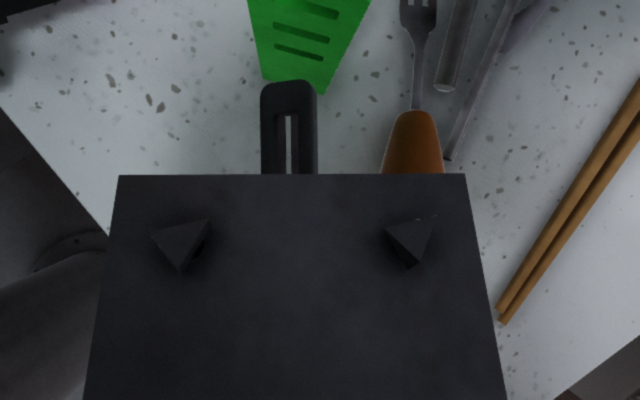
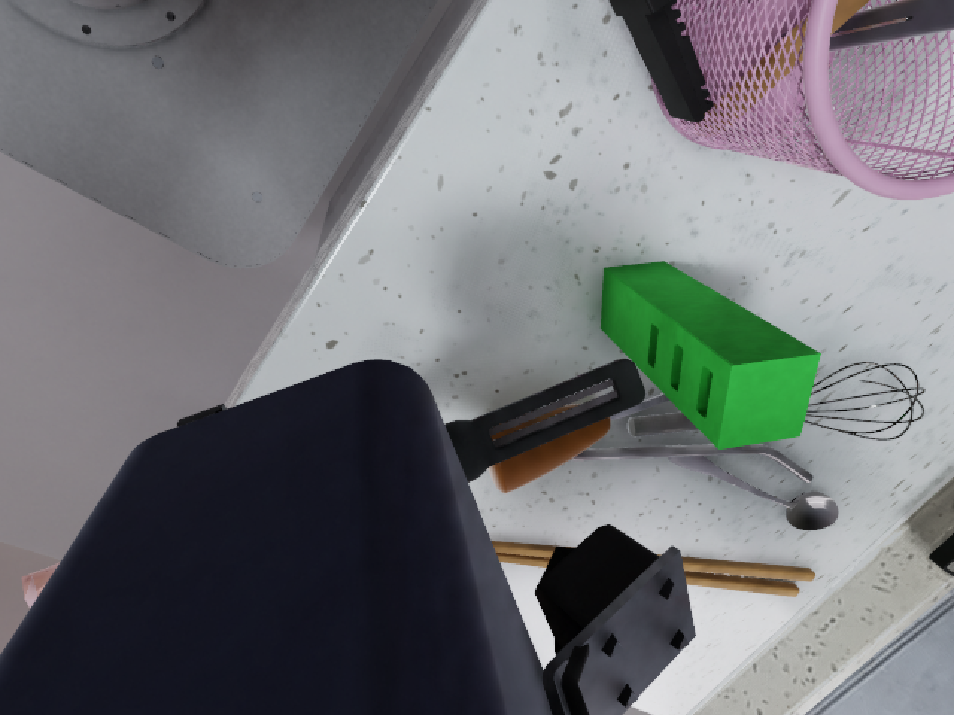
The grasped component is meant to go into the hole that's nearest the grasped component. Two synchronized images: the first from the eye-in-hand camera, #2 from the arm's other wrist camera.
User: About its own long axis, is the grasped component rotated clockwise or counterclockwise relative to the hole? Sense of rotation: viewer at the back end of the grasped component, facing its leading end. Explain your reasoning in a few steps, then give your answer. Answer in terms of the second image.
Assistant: Across its leading end, its midline runs from (631, 357) to (646, 397)
Matched to the hole, that would run from (635, 359) to (641, 394)
So it's rolled about 26° counterclockwise
Final answer: Counterclockwise

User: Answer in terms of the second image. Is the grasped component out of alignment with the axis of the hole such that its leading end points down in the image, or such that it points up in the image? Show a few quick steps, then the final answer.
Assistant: Leading end at (638, 377)
50 mm back along its center line: (500, 434)
If it were straight, that would be at (491, 398)
The difference has a component of 38.1 px down in the image
At about 3.12 px/mm, that's 38.1 / 3.12 = 12.2 mm
Its back end leans asin(12.2 / 50) = 14° that way, so its leading end points up in the image
Final answer: Up

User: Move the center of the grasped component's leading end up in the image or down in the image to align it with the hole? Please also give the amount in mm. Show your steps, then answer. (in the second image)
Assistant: Leading end at (638, 377), hole at (676, 367)
Gap along the axis ≈ 15.4 mm
Pushed straight in, it lands at (681, 371)
Its miss has a component of 4.8 px down in the image
Scale that way ≈ 2.96 px/mm
Offset = 4.8 / 2.96 = 1.6 mm
Final answer: 1.6 mm up

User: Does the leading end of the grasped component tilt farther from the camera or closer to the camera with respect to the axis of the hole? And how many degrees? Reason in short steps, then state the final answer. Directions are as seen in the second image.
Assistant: If it were straight, the grasped component would be seen about 66° from end-on
It's seen about 71° from end-on
Its back end leans 71 - 66 = 5° farther from the camera, so its leading end points closer to the camera
Final answer: 5 degrees closer

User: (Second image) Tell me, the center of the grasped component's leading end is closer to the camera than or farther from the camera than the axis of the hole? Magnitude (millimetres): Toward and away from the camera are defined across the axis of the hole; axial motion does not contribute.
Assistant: 3.2 mm closer

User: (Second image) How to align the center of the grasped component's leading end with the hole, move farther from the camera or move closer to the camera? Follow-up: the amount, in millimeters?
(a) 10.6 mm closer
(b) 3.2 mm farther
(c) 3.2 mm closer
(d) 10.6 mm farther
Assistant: b
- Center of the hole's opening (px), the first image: (301, 33)
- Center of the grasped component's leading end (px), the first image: (288, 82)
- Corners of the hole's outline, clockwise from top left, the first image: (272, 20), (330, 37), (328, 44), (273, 28)
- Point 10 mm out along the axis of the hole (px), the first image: (293, 67)
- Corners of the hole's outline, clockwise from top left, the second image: (674, 341), (683, 348), (677, 392), (669, 384)
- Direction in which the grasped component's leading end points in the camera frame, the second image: [0.93, -0.37, 0.08]
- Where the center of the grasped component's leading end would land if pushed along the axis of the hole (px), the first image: (300, 28)
